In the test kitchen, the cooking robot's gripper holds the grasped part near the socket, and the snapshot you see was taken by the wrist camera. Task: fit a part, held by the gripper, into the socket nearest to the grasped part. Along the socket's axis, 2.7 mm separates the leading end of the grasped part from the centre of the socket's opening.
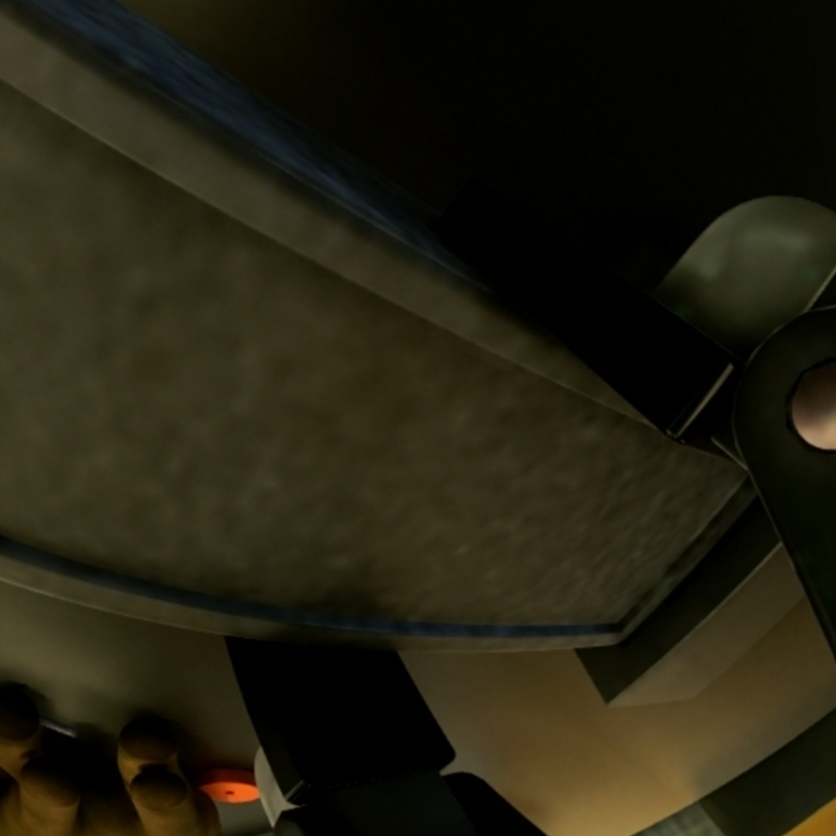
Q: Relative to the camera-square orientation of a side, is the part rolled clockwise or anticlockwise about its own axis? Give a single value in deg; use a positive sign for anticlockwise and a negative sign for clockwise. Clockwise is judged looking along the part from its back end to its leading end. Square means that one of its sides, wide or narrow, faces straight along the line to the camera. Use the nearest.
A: -31
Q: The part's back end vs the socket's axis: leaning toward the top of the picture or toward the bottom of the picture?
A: down
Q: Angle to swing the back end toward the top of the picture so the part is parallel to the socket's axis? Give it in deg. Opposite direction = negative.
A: 3
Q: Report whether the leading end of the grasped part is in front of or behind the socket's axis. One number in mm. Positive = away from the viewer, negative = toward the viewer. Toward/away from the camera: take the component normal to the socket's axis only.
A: -0.2
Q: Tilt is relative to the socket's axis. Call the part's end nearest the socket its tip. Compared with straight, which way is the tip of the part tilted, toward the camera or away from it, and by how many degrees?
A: Away from the camera, 5°
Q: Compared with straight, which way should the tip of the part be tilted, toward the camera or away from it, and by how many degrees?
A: Toward the camera, 5°
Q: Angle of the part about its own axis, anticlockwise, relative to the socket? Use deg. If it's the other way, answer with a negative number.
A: 1
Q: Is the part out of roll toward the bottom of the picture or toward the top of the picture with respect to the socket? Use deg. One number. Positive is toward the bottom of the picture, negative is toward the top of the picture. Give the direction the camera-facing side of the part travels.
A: -1
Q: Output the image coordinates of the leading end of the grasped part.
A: (660, 511)
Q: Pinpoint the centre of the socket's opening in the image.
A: (667, 513)
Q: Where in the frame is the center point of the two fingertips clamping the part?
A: (361, 398)
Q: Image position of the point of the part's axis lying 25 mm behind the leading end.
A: (586, 493)
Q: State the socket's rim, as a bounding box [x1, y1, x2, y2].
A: [558, 376, 803, 650]
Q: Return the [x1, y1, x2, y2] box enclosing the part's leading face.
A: [552, 378, 790, 643]
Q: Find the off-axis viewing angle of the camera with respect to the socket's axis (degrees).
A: 35
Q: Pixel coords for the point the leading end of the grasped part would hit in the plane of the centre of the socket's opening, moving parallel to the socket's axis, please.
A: (668, 514)
